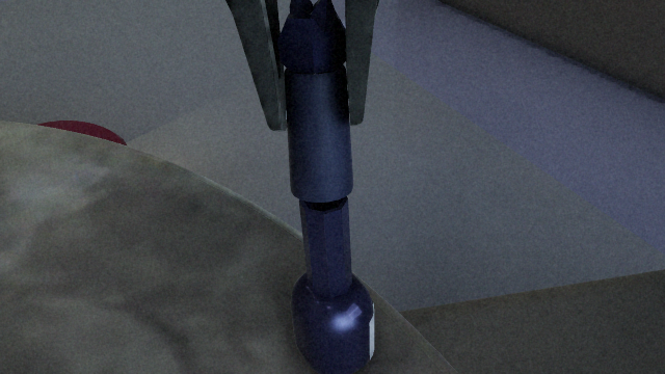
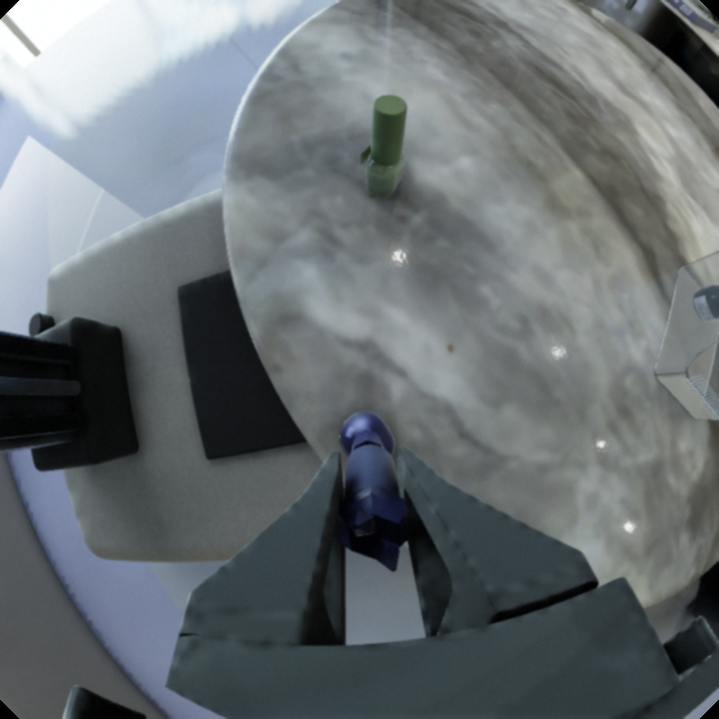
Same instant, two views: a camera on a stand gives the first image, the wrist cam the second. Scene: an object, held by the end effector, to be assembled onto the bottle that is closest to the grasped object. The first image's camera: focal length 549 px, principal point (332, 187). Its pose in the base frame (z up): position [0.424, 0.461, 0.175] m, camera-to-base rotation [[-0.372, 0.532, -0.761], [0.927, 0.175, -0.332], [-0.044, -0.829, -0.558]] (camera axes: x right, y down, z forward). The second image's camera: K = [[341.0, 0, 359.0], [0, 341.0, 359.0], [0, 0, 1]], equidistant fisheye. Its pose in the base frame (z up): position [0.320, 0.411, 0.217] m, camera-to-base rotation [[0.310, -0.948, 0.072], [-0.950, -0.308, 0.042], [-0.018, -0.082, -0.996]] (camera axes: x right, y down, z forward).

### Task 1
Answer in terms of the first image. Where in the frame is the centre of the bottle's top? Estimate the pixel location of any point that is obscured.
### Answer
(323, 199)
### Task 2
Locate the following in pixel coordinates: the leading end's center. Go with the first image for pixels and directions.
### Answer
(322, 188)
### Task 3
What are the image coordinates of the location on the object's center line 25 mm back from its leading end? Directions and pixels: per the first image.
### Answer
(317, 115)
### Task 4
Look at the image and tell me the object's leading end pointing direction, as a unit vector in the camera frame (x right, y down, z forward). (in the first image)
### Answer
[0.05, 0.90, 0.43]
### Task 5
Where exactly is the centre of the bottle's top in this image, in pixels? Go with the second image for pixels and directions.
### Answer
(368, 458)
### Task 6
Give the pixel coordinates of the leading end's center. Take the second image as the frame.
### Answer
(370, 466)
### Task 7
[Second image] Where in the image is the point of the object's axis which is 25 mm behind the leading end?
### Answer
(371, 492)
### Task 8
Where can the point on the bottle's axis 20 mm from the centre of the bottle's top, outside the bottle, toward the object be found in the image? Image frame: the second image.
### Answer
(369, 469)
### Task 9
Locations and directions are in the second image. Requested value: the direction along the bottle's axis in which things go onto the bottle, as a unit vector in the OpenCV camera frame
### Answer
[0.02, 0.08, 1.00]
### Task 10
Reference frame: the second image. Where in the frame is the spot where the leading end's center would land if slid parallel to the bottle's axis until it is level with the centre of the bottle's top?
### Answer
(370, 465)
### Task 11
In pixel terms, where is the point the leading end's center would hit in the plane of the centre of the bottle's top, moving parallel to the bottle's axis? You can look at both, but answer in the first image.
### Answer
(322, 193)
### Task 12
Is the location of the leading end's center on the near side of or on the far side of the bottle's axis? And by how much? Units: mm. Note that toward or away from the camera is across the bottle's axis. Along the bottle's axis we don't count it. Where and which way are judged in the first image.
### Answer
Far side, 3 mm
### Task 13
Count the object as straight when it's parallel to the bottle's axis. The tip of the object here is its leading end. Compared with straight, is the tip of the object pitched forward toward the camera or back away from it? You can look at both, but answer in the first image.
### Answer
The tip is pitched forward toward the camera.
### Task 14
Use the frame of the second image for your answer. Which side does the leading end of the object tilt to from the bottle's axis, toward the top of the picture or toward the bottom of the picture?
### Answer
Up
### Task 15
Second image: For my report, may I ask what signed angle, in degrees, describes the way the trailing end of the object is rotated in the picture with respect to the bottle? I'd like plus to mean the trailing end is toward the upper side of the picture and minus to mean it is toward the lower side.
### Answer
-8°
